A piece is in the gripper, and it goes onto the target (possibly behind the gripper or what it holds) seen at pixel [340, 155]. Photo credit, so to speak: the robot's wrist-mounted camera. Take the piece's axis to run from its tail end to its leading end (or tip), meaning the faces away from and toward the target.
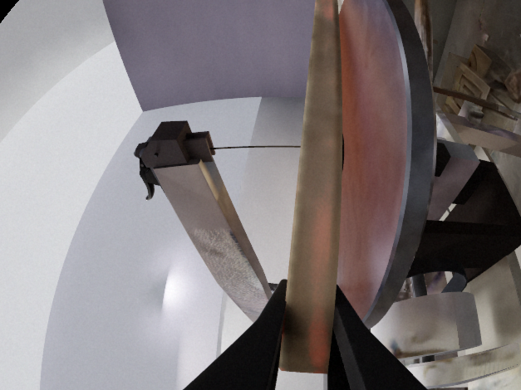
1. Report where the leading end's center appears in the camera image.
(325, 156)
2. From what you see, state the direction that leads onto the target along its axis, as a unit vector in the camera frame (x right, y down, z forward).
[1.00, 0.02, -0.02]
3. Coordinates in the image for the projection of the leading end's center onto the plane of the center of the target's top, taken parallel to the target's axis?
(339, 157)
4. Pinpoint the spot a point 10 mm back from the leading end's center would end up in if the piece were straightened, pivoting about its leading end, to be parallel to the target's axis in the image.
(311, 155)
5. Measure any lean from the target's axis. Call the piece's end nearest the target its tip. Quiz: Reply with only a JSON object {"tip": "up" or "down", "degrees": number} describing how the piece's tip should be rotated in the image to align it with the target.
{"tip": "up", "degrees": 4}
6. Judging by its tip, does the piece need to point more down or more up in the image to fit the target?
up
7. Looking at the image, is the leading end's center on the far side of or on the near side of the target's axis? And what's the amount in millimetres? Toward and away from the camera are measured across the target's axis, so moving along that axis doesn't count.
Hard to tell from this view: somewhere between 12.0 mm to the near side and 8.0 mm to the far side. A closer look or another angle would help.
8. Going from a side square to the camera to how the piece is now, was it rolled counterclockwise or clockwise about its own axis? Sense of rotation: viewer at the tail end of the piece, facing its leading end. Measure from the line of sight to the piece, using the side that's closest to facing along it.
Counterclockwise
